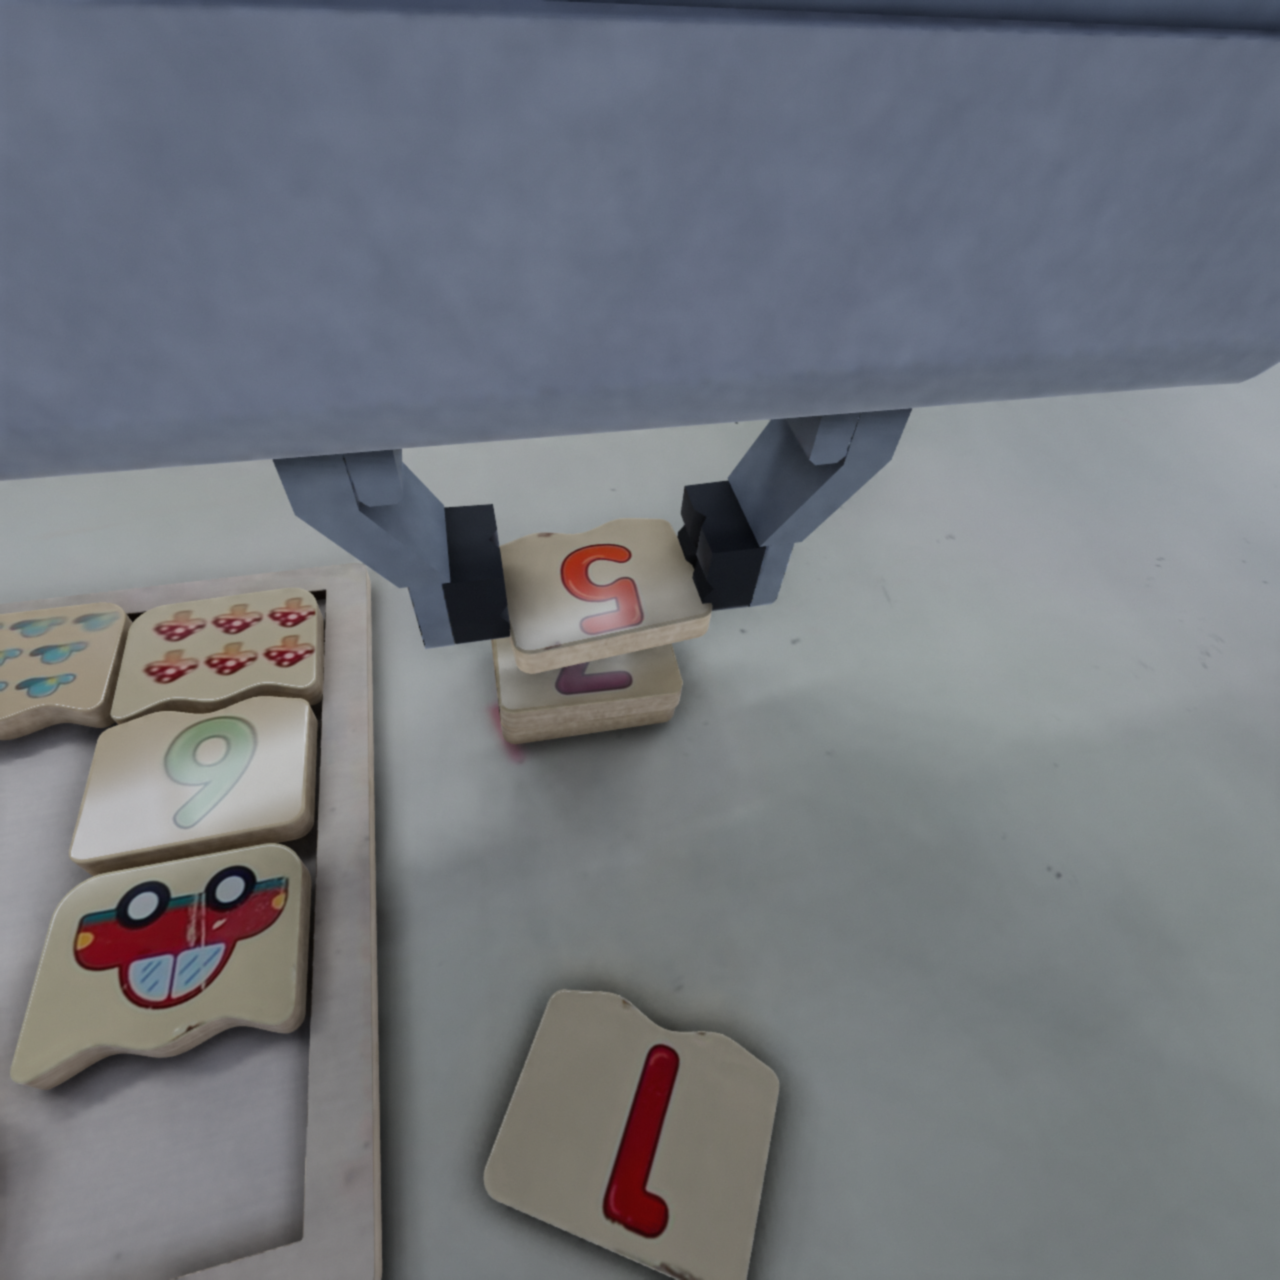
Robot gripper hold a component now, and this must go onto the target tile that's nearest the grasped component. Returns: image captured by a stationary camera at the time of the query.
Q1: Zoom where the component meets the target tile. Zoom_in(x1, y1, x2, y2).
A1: zoom_in(460, 450, 820, 810)
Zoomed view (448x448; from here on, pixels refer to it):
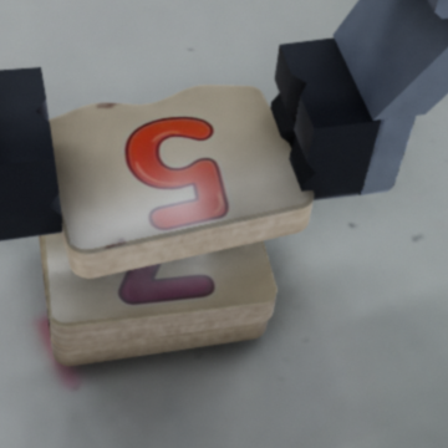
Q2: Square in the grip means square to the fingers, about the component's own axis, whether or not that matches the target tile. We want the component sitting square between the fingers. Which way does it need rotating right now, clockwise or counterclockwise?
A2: It needs rotating clockwise, by 6°.
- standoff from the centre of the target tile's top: 13 mm
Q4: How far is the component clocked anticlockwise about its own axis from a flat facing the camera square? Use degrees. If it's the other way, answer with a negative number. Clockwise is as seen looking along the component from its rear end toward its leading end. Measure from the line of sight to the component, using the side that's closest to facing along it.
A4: 17
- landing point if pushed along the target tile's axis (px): (169, 240)
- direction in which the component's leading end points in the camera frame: [-0.06, 0.63, 0.78]
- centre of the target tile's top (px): (154, 243)
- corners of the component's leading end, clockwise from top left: (35, 141), (250, 102), (314, 230), (74, 283)
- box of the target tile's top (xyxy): [38, 174, 276, 327]
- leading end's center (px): (170, 184)
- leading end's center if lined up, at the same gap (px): (155, 186)
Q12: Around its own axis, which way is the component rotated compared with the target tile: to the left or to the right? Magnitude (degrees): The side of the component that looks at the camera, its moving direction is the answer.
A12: 7° right
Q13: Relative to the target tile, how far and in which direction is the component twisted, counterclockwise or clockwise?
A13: It's twisted 7° counterclockwise.
